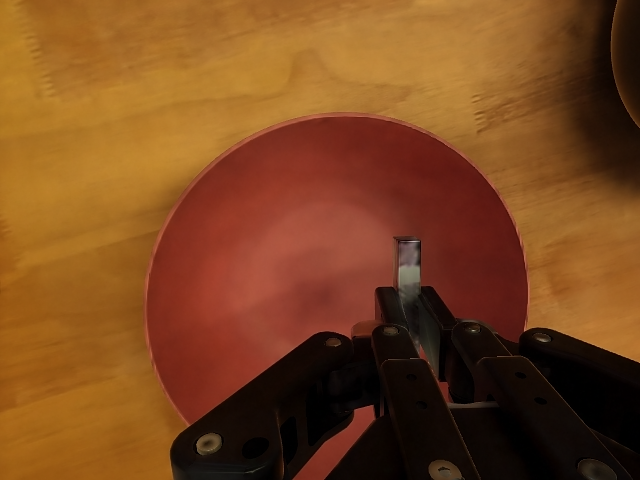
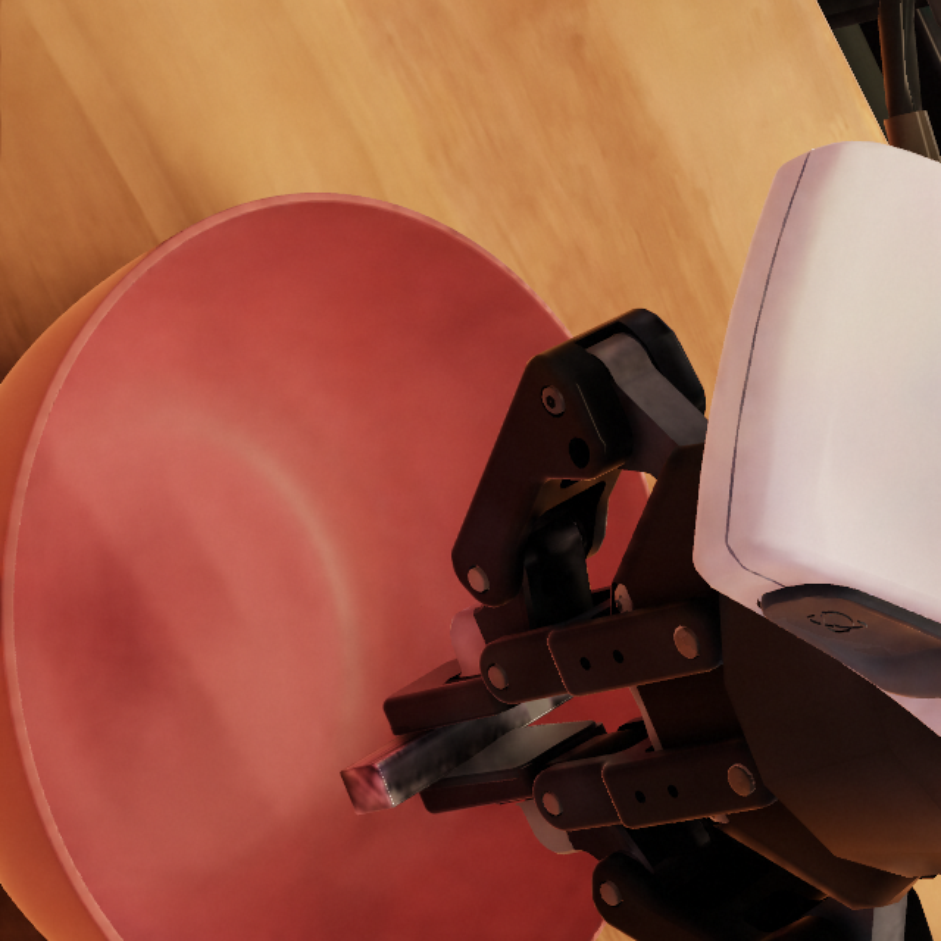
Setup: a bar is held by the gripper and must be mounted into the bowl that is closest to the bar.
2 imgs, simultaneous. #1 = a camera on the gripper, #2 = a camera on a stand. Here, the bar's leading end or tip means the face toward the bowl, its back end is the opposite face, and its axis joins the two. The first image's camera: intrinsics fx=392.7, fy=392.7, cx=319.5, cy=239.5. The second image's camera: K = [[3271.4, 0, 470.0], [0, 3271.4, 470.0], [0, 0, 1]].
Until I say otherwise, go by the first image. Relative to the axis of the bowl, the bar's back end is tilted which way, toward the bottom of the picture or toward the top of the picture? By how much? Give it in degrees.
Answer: Up, 1 deg
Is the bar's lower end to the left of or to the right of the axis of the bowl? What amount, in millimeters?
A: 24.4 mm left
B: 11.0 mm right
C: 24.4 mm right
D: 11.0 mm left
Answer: C
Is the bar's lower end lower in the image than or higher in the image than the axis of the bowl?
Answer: Higher
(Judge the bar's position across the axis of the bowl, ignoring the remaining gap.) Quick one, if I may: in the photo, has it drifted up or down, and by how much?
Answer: Up, 6.9 mm
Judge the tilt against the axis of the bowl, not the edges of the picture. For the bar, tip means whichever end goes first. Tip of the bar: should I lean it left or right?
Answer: Left.
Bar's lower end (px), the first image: (403, 301)
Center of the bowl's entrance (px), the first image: (345, 315)
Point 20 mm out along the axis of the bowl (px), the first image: (354, 334)
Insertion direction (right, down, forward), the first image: [-0.09, -0.16, 0.98]
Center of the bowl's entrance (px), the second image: (371, 629)
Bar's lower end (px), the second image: (445, 734)
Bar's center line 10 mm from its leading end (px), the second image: (479, 727)
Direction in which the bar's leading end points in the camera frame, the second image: [-0.67, 0.18, 0.72]
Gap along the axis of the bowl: 3.2 mm
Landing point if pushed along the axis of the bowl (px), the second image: (434, 735)
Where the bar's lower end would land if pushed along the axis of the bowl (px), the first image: (401, 298)
